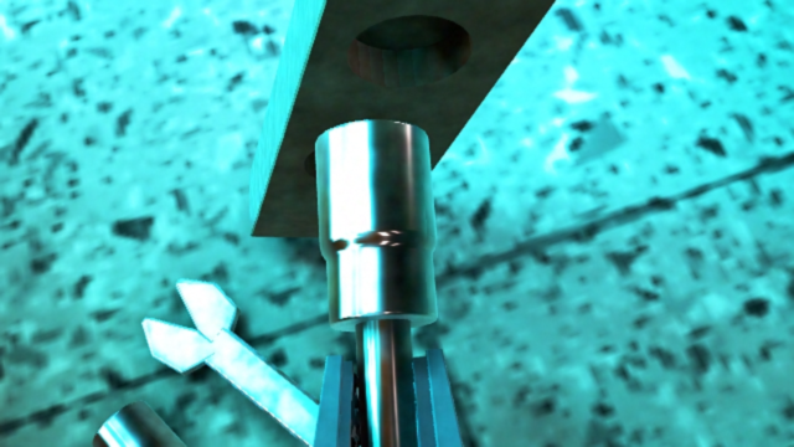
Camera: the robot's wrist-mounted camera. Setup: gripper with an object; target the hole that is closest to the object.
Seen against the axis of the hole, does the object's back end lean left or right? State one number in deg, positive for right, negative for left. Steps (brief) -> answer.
Leading end at x=371, y=141
50 mm back along its center line: x=386, y=360
If it were straight, that would be at x=390, y=356
The difference has a component of 5.2 px left
At about 4.77 px/mm, that's 5.2 / 4.77 = 1.1 mm
Its back end leans asin(1.1 / 50) = 1° that way, so its leading end points right
=> -1
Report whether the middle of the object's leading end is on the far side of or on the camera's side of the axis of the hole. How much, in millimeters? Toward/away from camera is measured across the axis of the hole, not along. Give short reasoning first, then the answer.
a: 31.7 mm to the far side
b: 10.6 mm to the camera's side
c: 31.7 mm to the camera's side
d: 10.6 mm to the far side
Leading end at x=371, y=141, hole at x=409, y=53
Gap along the axis ≈ 15.3 mm
Pushed straight in, it lands at x=366, y=83
Its miss has a component of 25.1 px away from the camera
Scale that way ≈ 2.37 px/mm
Offset = 25.1 / 2.37 = 10.6 mm
=> d
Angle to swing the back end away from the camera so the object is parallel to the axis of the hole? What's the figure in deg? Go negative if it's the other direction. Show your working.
If it were straight, the object would be seen about 63° from end-on
It's seen about 68° from end-on
Its back end leans 68 - 63 = 5° away from the camera, so its leading end points towards the camera
=> -5
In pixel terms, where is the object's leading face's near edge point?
x=367, y=118
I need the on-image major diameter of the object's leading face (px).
113 px
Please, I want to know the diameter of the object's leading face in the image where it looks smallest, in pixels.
42 px
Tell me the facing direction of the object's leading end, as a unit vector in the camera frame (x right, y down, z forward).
[-0.07, -0.96, 0.27]
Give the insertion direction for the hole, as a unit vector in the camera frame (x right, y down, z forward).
[-0.09, -0.93, 0.37]
